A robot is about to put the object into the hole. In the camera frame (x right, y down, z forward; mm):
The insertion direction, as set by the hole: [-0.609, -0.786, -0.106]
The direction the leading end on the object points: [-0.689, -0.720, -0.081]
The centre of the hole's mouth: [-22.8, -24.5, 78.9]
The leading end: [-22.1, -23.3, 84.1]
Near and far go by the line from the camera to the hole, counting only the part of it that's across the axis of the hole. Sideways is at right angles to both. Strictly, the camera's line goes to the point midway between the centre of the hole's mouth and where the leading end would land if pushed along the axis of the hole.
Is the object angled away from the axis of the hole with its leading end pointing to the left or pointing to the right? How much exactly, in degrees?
Left, 6°
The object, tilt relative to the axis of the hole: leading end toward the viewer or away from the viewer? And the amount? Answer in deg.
Away, 2°
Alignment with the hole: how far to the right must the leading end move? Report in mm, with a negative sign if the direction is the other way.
0.0
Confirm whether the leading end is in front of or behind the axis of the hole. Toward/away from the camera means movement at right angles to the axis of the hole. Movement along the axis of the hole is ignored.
Behind
